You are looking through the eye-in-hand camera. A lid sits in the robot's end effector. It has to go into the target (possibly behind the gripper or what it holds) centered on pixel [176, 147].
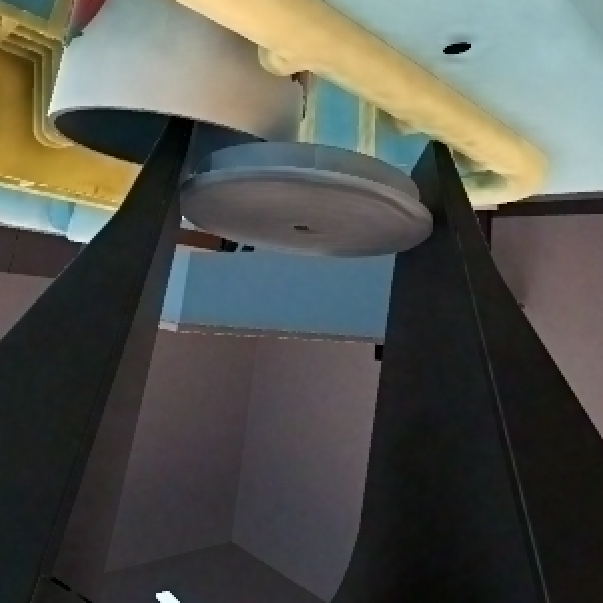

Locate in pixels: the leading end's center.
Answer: (306, 189)

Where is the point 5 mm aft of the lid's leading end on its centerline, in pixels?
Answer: (303, 214)

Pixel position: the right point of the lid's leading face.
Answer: (412, 206)

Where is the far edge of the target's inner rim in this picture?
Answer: (184, 172)

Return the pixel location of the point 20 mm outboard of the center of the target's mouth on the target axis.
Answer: (156, 257)

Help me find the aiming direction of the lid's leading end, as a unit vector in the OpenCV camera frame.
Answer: [0.11, -0.91, 0.39]

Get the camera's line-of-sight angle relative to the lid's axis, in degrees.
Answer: 69.6 deg

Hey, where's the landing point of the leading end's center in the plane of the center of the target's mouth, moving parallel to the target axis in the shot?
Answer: (308, 167)

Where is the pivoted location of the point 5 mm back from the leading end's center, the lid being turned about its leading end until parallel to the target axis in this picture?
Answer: (303, 215)

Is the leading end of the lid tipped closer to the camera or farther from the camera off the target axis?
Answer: farther

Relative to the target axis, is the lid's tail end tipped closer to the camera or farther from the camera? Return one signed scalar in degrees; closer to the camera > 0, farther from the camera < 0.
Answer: 8.6

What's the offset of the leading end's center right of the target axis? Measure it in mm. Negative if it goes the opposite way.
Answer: 25

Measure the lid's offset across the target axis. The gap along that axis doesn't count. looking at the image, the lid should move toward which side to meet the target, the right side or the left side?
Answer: the left side

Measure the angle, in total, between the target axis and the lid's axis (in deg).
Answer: 8.6 deg
